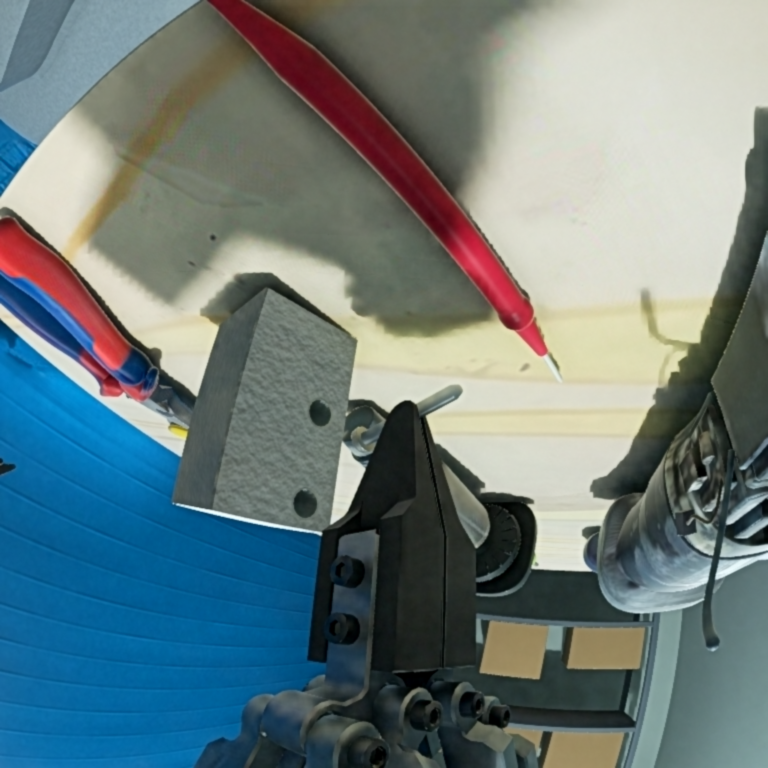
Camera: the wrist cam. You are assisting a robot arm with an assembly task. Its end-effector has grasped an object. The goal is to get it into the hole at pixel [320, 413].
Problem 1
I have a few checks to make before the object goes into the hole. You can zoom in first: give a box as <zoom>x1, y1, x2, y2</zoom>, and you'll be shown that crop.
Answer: <zoom>270, 360, 440, 530</zoom>
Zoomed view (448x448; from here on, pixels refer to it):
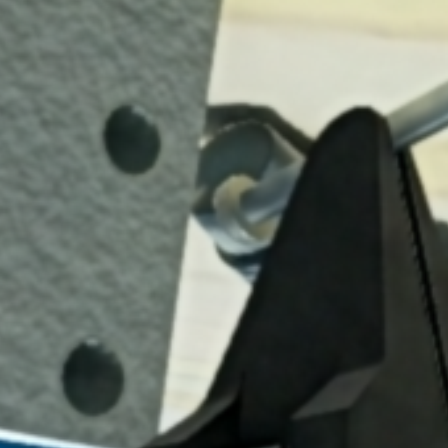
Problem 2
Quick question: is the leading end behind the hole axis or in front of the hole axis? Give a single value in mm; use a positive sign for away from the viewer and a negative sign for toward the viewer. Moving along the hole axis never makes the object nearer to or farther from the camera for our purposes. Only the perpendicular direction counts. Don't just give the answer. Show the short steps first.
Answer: Leading end at (230, 218), hole at (132, 139)
Gap along the axis ≈ 15.3 mm
Pushed straight in, it lands at (138, 232)
Its miss has a component of 12.9 px toward the viewer
Scale that way ≈ 7.02 px/mm
Offset = 12.9 / 7.02 = 1.8 mm
So: -1.8
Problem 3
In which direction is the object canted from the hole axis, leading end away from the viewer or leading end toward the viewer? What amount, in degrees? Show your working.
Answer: If it were straight, the object would be seen about 43° from end-on
It's seen about 56° from end-on
Its rear end leans 56 - 43 = 13° away from the viewer, so its leading end points toward the viewer
So: 13° toward
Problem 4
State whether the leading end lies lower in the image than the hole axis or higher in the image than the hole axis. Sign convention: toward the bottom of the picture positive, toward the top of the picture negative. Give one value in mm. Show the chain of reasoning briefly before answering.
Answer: Leading end at (230, 218), hole at (132, 139)
Gap along the axis ≈ 15.3 mm
Pushed straight in, it lands at (138, 232)
Its miss has a component of 91.7 px toward the bottom of the picture
Scale that way ≈ 8.96 px/mm
Offset = 91.7 / 8.96 = 10.2 mm
So: +10.2
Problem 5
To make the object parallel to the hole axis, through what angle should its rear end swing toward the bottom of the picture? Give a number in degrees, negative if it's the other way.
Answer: +15
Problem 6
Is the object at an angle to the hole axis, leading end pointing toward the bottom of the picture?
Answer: Yes
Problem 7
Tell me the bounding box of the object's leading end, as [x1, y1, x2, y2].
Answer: [206, 187, 254, 250]
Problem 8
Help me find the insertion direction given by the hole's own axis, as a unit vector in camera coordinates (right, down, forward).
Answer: [-0.72, 0.21, 0.66]
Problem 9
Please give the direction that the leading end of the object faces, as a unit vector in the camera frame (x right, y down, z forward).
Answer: [-0.77, 0.46, 0.45]
